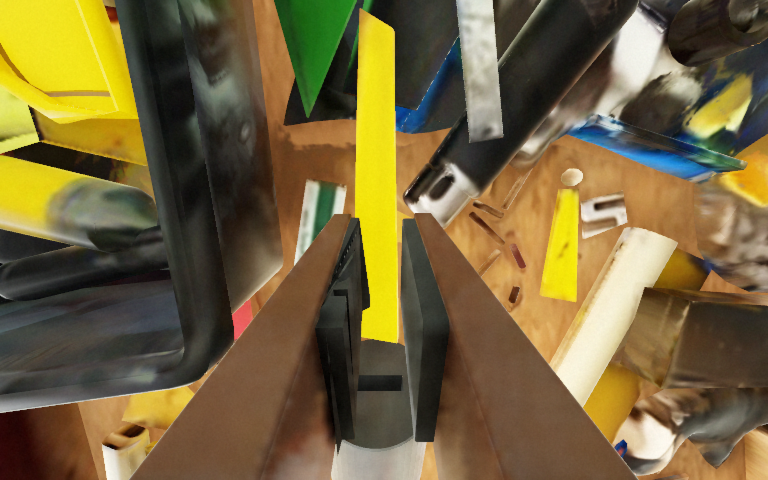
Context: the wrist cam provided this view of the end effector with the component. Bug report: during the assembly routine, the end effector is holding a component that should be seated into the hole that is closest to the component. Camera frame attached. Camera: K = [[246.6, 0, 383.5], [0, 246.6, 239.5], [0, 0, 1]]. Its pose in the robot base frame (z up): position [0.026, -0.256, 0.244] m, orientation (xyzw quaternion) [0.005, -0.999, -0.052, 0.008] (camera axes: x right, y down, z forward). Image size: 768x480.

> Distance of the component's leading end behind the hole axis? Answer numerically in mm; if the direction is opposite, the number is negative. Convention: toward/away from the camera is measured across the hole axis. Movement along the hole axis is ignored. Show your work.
Leading end at [375, 336], hole at [376, 382]
Gap along the axis ≈ 17.7 mm
Pushed straight in, it lands at [375, 371]
Its miss has a component of 11.2 px away from the viewer
Scale that way ≈ 2.6 px/mm
Offset = 11.2 / 2.6 = 4.3 mm
=> 4.3

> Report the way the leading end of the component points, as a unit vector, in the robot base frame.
[0.00, 0.94, -0.33]

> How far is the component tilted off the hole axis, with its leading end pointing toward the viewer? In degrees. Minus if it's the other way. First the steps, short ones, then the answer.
Leading end at [375, 336]
50 mm back along its center line: [376, 189]
If it were straight, that would be at [375, 190]
The difference has a component of 0.5 px away from the viewer
At about 1.02 px/mm, that's 0.5 / 1.02 = 0.5 mm
Its back end leans asin(0.5 / 50) = 1° that way, so its leading end points toward the viewer
=> 1

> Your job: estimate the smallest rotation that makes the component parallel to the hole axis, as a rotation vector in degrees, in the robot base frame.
[-1, 0, 0]

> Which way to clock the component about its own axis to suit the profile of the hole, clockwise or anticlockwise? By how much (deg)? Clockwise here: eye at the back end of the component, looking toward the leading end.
anticlockwise, 12 degrees

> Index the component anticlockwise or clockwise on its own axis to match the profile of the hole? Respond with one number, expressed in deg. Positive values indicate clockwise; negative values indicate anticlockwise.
-12

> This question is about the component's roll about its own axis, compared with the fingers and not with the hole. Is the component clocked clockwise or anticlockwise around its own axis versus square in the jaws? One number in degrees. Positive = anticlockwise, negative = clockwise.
-11

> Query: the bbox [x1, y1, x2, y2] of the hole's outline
[349, 375, 403, 390]

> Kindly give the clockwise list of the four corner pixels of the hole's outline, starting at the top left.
[351, 375], [402, 375], [403, 390], [349, 390]

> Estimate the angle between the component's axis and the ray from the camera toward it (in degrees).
43 degrees

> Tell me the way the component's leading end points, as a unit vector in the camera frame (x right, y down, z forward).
[-0.02, 0.90, 0.43]

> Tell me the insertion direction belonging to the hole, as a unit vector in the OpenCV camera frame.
[-0.02, 0.90, 0.44]

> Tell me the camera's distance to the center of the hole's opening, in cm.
10.1 cm
